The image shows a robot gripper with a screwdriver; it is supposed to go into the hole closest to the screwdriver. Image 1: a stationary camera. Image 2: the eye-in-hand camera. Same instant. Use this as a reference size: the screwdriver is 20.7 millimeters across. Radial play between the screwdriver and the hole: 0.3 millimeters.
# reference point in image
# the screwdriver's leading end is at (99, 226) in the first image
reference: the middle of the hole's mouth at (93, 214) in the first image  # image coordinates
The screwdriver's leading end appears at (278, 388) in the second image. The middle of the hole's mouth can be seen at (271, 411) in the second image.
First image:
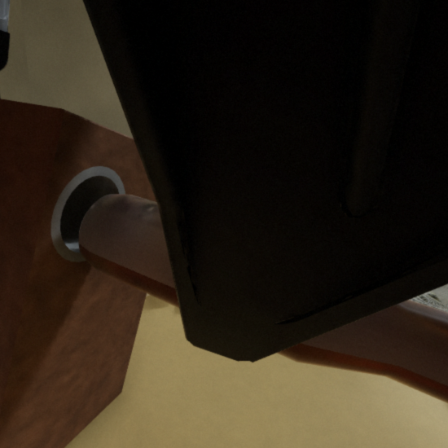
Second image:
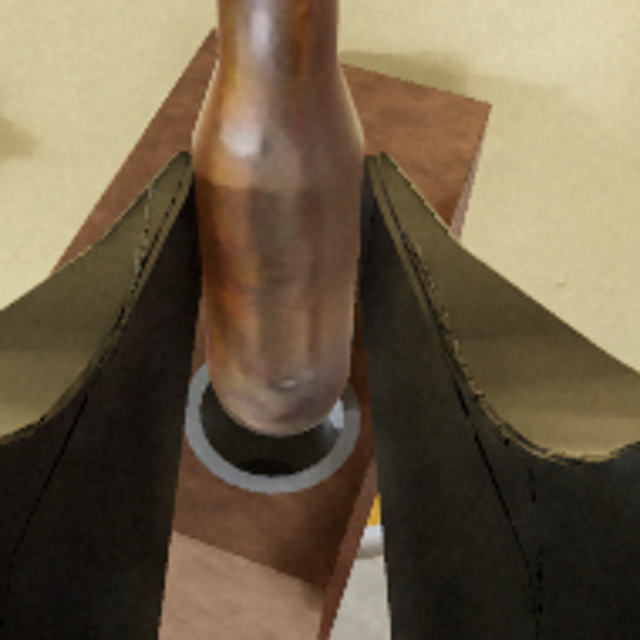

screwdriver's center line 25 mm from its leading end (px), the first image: (185, 258)
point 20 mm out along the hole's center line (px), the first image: (155, 238)
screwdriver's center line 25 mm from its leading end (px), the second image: (278, 280)
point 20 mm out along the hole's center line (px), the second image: (278, 330)
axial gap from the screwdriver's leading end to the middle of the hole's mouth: 3 mm
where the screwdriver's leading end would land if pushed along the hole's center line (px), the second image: (277, 399)
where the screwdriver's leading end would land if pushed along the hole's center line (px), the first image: (91, 223)
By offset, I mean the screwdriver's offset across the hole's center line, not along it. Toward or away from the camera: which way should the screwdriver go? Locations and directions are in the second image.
Toward the camera
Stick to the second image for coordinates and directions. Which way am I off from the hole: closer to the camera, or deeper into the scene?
Deeper into the scene.
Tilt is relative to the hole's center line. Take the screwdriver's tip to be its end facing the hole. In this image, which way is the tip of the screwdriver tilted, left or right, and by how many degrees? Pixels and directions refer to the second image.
Right, 3.1 degrees
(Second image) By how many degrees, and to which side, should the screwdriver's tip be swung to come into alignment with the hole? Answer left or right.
3.1 degrees, left
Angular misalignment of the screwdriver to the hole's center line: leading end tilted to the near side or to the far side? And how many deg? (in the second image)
0.4 deg to the near side
